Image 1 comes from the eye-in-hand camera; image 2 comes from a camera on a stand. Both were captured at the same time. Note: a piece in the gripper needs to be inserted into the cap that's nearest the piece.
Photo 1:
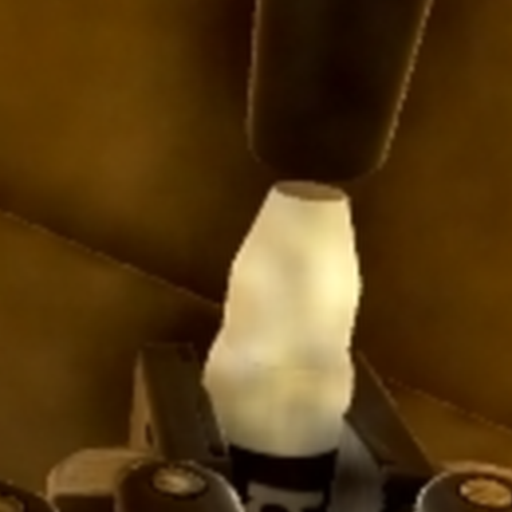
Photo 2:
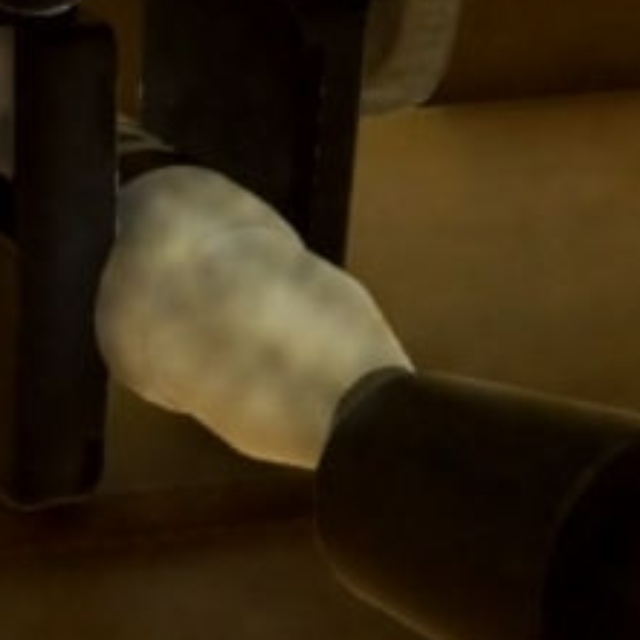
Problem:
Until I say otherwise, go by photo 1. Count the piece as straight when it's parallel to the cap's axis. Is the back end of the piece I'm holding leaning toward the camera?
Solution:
Yes.

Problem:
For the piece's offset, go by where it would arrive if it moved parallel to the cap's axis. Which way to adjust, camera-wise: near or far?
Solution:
Far.
